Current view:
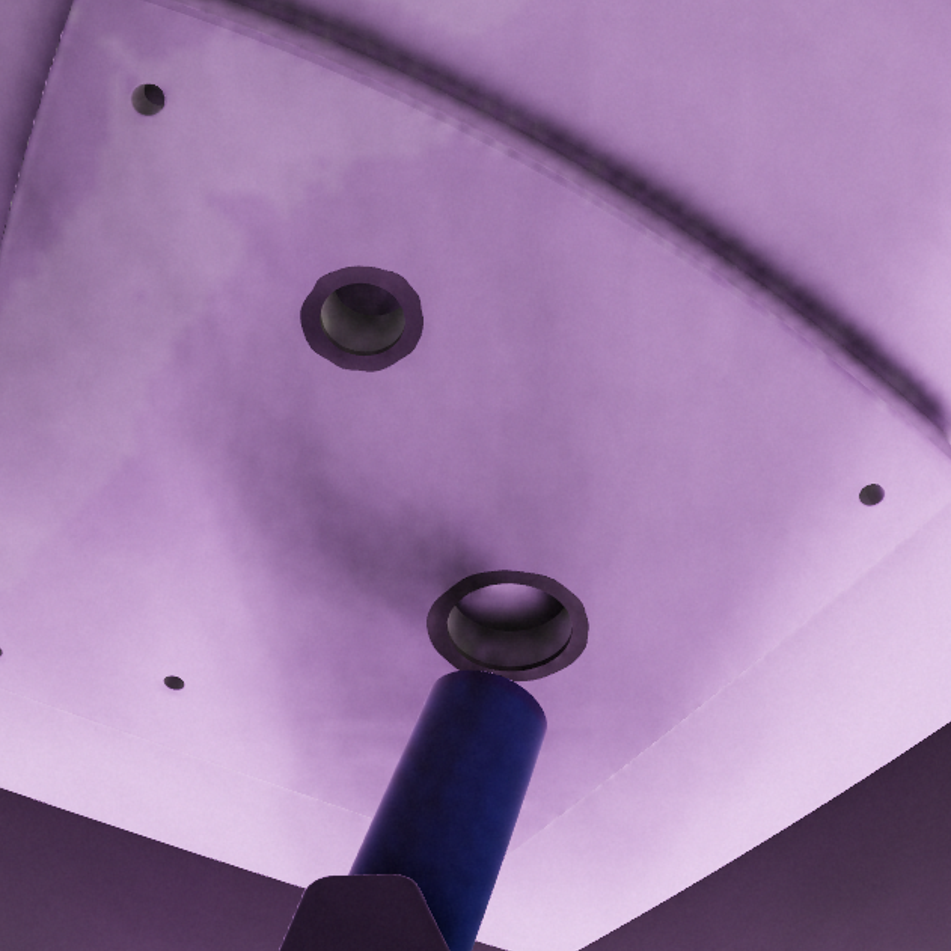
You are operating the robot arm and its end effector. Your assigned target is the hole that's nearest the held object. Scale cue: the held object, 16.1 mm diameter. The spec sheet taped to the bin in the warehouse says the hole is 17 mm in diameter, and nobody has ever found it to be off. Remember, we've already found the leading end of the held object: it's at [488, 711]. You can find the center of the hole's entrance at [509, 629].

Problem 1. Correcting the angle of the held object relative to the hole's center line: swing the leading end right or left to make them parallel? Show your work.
Leading end at [488, 711]
20 mm back along its center line: [439, 835]
If it were straight, that would be at [482, 844]
The difference has a component of 43.1 px left
At about 8.5 px/mm, that's 43.1 / 8.5 = 5.1 mm
Its tail end leans asin(5.1 / 20) = 15° that way, so its leading end points right
So: Left
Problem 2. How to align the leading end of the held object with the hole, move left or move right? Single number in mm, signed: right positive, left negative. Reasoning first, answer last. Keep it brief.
Leading end at [488, 711], hole at [509, 629]
Gap along the axis ≈ 12.4 mm
Pushed straight in, it lands at [490, 642]
Its miss has a component of 19.3 px left
Scale that way ≈ 7.29 px/mm
Offset = 19.3 / 7.29 = 2.6 mm
So: 2.6
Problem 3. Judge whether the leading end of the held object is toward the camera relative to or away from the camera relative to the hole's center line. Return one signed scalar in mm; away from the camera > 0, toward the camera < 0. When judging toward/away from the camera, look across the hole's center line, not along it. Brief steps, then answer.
Leading end at [488, 711], hole at [509, 629]
Gap along the axis ≈ 12.4 mm
Pushed straight in, it lands at [490, 642]
Its miss has a component of 12.8 px away from the camera
Scale that way ≈ 5.04 px/mm
Offset = 12.8 / 5.04 = 2.5 mm
So: 2.5
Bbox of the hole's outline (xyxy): [447, 584, 572, 671]
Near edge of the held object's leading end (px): [488, 669]
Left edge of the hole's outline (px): [446, 628]
